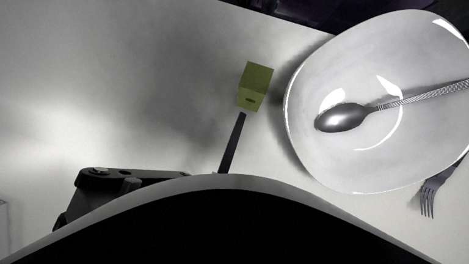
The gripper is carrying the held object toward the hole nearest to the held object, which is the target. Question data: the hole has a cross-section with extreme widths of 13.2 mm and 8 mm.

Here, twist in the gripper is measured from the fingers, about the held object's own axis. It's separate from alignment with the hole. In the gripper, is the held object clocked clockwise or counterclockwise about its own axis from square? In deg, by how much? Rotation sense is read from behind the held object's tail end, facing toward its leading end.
Hard to tell from this view: somewhere between 20 degrees clockwise and 41 degrees counterclockwise. I'd look again from closer, or from another side.
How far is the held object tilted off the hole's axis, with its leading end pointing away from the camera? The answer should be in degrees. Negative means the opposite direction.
+5
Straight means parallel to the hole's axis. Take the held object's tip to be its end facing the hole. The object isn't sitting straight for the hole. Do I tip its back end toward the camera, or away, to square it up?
Away
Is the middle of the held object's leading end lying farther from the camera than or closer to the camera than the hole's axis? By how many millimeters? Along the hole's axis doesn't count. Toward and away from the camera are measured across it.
Unclear from this view: somewhere between 8 mm closer and 4 mm farther. A closer look or another angle would help.
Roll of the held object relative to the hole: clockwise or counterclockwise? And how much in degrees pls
Hard to tell from this view: probably between 41 degrees clockwise and 19 degrees counterclockwise. I'd look again from closer, or from another side.
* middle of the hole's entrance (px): (250, 100)
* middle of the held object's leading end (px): (243, 112)
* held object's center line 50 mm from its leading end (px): (229, 152)
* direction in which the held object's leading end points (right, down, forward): [0.32, -0.90, 0.30]
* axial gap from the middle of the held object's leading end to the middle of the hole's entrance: 21 mm
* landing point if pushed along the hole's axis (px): (248, 97)
